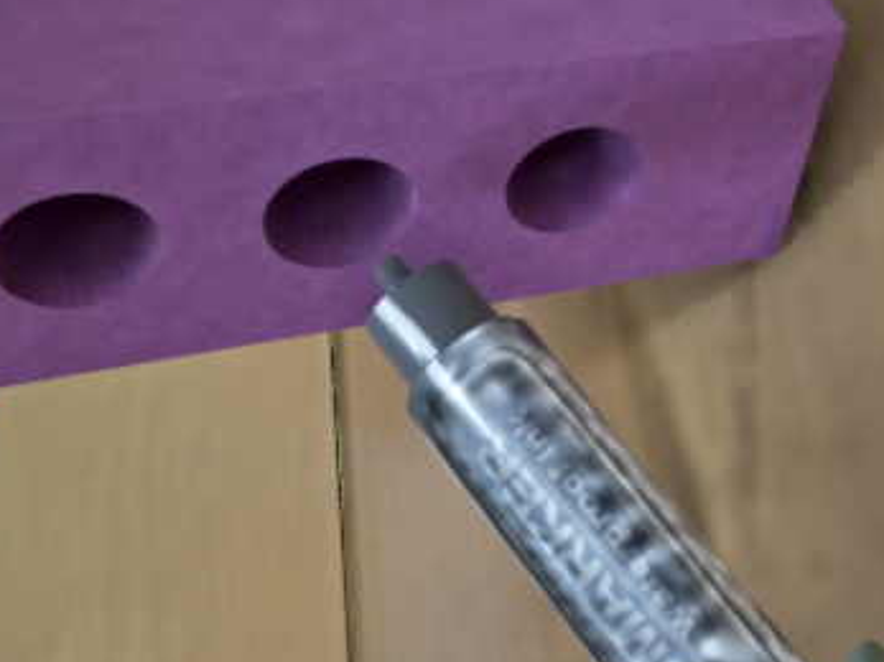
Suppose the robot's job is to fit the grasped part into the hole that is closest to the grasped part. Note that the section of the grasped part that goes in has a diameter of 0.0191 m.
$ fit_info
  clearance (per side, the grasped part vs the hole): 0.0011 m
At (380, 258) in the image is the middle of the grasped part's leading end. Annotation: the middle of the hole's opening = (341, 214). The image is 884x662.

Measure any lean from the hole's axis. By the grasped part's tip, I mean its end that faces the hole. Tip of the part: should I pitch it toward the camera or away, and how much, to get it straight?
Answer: Away, 16.4°

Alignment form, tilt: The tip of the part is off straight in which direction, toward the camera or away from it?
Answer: The tip is off straight by 16.4° toward the camera.

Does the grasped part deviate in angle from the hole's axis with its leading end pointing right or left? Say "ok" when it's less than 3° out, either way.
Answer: Left

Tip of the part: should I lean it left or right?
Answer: Right.

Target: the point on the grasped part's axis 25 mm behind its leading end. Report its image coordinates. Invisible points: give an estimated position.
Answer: (492, 401)

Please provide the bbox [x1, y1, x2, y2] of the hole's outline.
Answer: [262, 158, 417, 268]

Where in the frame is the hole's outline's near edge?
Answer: (325, 161)

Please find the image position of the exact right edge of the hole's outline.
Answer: (416, 193)

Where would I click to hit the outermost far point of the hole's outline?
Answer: (355, 263)

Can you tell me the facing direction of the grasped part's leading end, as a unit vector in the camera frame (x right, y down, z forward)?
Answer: [-0.63, -0.69, 0.36]

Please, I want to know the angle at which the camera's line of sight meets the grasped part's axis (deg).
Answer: 66.9

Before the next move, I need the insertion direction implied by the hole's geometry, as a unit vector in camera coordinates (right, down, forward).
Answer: [-0.33, -0.65, 0.68]

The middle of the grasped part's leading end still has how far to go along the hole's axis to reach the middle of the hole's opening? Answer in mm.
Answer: 10.2 mm

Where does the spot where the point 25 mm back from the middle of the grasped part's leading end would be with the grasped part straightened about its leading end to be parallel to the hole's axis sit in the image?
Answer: (424, 407)

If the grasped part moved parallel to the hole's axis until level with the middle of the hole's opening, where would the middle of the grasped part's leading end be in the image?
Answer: (365, 205)

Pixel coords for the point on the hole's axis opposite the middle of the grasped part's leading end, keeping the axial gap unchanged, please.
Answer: (355, 268)

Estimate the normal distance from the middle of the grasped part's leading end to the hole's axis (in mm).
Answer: 3.5

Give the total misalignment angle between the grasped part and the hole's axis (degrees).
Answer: 25.6
